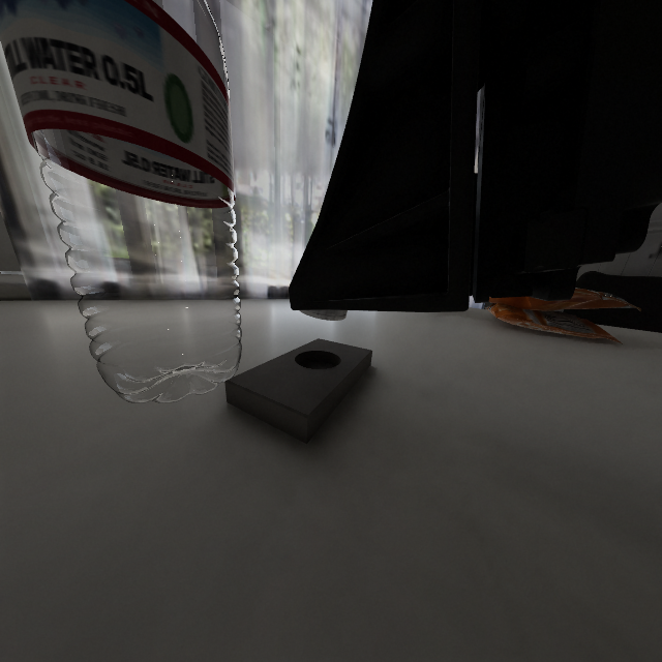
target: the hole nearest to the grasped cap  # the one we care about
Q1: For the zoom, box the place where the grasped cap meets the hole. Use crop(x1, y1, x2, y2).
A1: crop(260, 270, 370, 380)
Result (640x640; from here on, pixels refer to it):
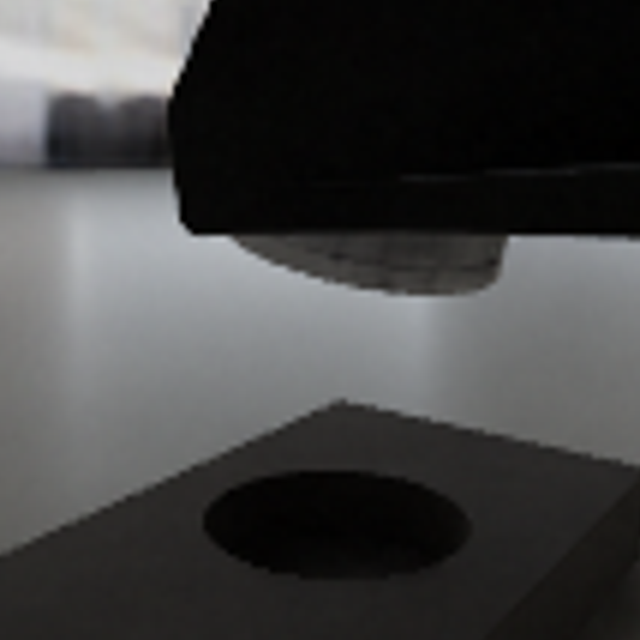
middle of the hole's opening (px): [338, 518]
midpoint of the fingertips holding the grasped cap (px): [278, 155]
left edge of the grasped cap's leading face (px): [221, 216]
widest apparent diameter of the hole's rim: 267 px
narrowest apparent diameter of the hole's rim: 109 px
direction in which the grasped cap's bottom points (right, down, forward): [-0.20, 0.91, 0.37]
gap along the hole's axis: 31.7 mm

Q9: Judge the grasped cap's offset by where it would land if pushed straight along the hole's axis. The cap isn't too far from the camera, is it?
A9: No, it isn't.

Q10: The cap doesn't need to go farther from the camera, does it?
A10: Yes, it does.

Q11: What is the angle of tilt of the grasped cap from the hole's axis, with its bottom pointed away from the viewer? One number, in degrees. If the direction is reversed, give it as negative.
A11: +7

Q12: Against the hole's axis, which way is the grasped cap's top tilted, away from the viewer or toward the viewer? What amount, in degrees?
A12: toward, 7°

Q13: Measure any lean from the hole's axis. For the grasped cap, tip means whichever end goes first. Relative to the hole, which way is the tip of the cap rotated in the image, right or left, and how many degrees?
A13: Left, 8 degrees
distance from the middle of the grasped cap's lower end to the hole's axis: 4.6 mm
